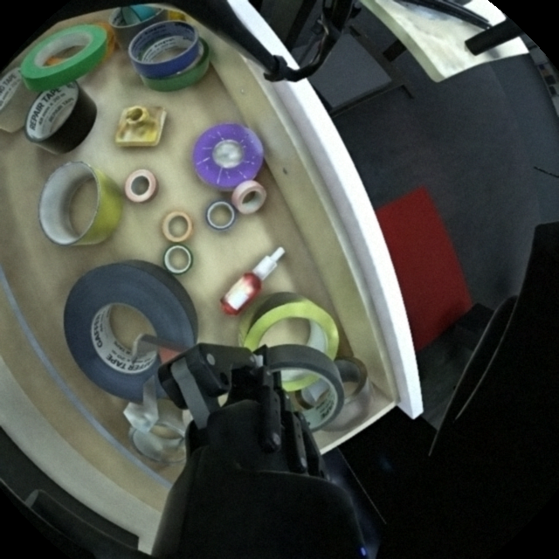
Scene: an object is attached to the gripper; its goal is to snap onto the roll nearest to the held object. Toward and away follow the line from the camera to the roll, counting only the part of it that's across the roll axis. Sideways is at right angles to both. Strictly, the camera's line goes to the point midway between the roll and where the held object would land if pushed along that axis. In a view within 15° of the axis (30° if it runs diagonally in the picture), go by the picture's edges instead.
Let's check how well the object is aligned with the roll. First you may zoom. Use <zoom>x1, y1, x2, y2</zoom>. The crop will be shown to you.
<zoom>160, 260, 400, 500</zoom>
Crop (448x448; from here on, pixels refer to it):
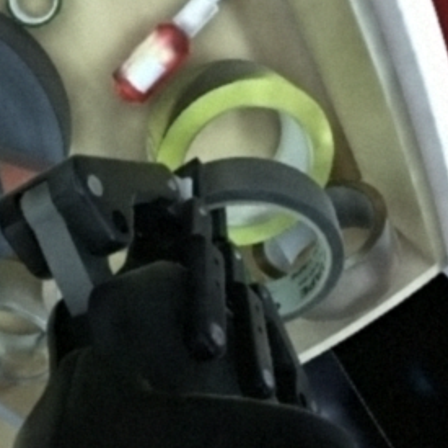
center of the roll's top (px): [249, 169]
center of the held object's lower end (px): [242, 235]
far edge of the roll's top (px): [283, 232]
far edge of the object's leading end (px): [276, 291]
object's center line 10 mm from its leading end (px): [242, 248]
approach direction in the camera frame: [-0.23, -0.17, 0.96]
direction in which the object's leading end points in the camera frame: [0.04, -0.26, 0.96]
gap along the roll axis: 43.5 mm
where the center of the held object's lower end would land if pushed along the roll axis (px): [222, 193]
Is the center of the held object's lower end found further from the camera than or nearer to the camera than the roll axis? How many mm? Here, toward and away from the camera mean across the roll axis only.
5.8 mm further
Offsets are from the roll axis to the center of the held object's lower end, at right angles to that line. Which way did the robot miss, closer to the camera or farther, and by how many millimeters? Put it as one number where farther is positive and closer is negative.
+5.8 mm
